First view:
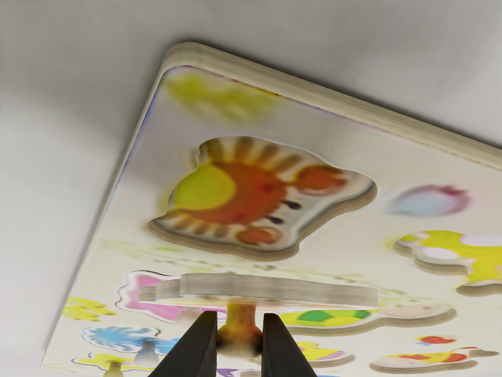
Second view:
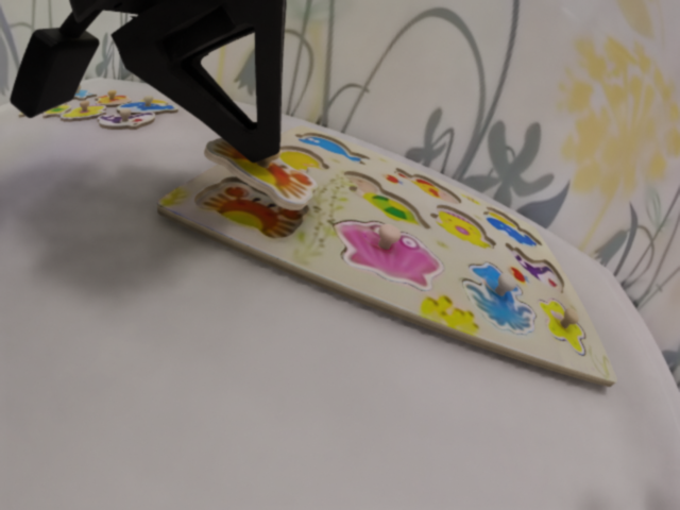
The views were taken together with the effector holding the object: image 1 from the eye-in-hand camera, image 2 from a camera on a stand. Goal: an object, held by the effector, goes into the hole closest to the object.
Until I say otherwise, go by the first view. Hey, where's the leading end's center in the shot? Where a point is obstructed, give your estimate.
(247, 289)

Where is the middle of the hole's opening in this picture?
(253, 212)

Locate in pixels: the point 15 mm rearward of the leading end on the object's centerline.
(244, 355)

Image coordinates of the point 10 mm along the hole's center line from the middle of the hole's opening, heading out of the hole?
(251, 249)

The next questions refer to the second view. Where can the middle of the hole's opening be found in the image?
(253, 202)

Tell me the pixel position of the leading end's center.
(262, 171)

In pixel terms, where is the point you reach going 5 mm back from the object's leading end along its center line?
(266, 162)

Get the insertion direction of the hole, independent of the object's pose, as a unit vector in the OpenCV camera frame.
[-0.30, 0.75, 0.59]

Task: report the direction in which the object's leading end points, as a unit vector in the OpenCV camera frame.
[-0.52, 0.70, 0.49]

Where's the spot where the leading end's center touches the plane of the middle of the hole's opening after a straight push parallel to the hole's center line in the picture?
(256, 203)

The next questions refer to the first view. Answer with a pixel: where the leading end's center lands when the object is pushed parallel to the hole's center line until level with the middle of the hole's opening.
(252, 215)

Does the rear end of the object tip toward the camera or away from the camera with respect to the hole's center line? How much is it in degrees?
away, 15 degrees

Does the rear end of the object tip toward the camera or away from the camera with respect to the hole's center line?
away

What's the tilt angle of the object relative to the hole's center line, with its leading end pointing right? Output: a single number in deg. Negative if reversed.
-1
